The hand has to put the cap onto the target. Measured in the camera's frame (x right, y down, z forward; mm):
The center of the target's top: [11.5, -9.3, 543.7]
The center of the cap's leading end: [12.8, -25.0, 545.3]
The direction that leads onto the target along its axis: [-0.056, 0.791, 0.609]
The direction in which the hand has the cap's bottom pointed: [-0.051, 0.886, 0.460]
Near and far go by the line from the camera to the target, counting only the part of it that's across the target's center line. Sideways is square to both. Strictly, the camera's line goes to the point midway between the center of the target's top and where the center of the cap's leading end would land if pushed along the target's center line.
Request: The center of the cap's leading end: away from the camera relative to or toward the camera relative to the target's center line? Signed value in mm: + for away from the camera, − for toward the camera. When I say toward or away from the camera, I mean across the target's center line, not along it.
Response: 10.9

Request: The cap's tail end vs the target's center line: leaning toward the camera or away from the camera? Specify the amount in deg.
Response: Away, 10°

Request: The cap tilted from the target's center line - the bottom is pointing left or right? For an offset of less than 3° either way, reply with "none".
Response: none
